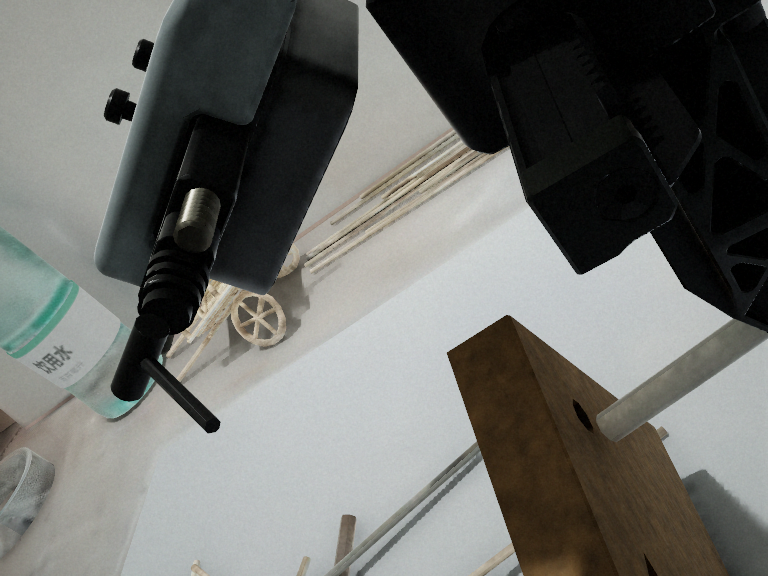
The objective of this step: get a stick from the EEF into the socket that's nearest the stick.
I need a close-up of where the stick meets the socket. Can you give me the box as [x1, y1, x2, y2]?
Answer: [550, 320, 750, 520]
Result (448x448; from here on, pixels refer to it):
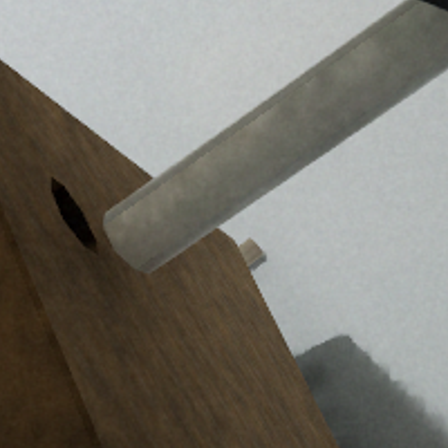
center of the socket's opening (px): [73, 215]
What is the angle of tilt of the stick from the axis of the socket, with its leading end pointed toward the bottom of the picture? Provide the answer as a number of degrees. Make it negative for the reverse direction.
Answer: 6
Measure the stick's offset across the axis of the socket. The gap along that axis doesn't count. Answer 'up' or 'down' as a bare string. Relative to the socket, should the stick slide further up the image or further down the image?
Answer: up
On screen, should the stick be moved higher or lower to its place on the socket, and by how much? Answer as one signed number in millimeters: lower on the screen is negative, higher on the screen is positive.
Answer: +4.8 mm
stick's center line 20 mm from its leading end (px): [287, 129]
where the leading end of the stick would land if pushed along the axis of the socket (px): [102, 257]
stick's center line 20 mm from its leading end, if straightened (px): [307, 145]
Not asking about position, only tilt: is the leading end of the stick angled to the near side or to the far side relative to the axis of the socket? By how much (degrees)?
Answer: 9° to the far side
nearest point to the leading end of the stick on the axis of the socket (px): [97, 202]
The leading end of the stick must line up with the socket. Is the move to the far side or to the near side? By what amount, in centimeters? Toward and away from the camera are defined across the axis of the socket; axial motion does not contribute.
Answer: 0.13 cm to the near side
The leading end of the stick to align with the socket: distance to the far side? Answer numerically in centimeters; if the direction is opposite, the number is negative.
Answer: -0.13
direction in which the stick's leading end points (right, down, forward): [-0.64, 0.61, 0.46]
